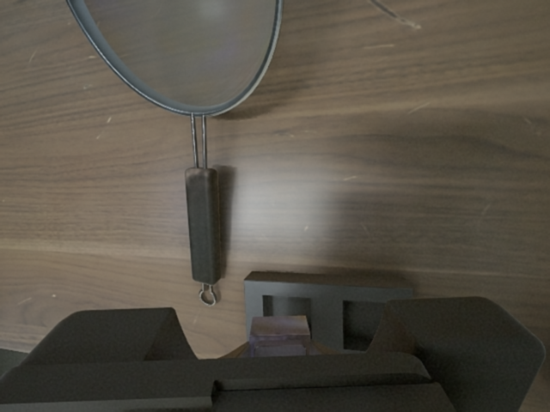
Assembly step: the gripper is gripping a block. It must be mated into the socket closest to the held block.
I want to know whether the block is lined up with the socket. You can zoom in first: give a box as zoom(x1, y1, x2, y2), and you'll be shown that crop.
zoom(220, 260, 350, 390)
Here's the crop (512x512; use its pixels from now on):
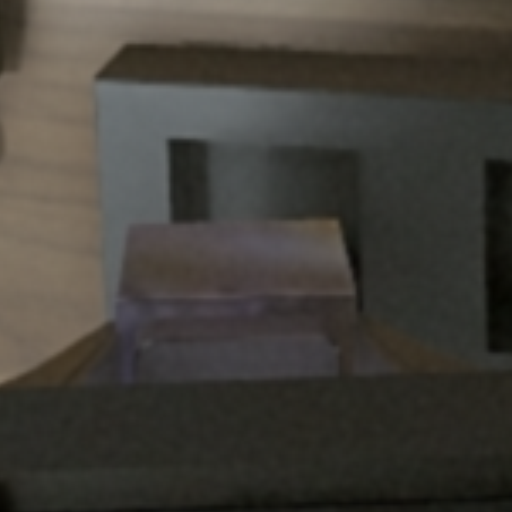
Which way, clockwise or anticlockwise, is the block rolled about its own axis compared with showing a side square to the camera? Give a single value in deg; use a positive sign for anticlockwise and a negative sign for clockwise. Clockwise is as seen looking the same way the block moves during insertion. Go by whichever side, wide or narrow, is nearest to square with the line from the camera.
-1
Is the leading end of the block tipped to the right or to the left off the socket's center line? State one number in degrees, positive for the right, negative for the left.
-13
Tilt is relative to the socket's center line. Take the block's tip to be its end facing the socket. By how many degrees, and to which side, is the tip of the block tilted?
13° to the left
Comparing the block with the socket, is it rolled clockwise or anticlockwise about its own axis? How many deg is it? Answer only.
clockwise, 1°
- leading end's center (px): [234, 320]
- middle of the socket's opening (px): [263, 236]
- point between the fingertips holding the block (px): [226, 344]
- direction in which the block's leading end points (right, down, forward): [-0.01, -0.10, 1.00]
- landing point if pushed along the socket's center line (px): [263, 238]
